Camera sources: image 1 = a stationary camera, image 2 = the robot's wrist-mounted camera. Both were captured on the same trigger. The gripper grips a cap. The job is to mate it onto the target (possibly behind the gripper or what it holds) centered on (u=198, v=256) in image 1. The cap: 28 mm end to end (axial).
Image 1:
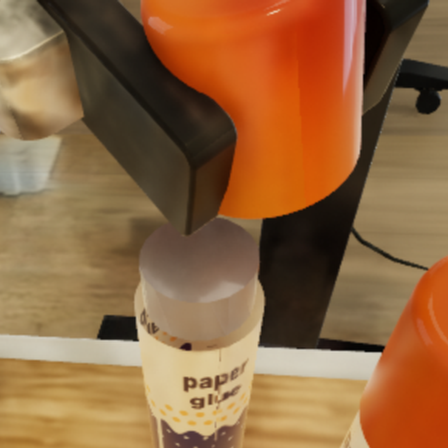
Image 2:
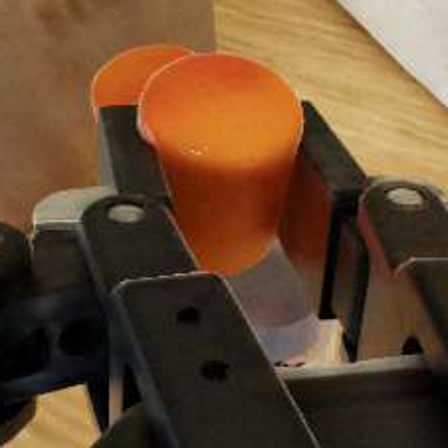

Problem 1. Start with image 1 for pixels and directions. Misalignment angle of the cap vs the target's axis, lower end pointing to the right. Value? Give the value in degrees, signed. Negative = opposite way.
11

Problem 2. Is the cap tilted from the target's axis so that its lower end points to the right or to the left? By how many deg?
right, 11 degrees

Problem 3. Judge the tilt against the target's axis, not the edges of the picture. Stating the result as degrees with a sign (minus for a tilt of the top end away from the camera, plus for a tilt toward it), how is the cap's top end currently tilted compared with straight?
+3°

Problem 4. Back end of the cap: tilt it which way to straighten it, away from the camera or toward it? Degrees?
Away from the camera, 3°

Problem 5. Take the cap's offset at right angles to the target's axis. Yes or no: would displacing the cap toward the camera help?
Yes

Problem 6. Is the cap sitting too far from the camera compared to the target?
Yes
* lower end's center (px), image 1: [267, 157]
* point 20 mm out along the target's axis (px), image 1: [199, 159]
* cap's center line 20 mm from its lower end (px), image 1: [252, 29]
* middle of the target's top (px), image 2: [271, 282]
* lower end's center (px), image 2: [205, 217]
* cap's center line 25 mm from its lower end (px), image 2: [222, 116]
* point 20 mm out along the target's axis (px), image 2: [266, 208]
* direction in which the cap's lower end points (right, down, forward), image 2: [0.02, 0.73, 0.69]
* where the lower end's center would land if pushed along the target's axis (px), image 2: [212, 279]
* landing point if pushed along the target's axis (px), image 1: [257, 240]

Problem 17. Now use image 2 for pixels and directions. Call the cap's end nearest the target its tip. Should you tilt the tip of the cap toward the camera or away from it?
toward

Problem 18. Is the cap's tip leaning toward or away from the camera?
It's leaning away from the camera.
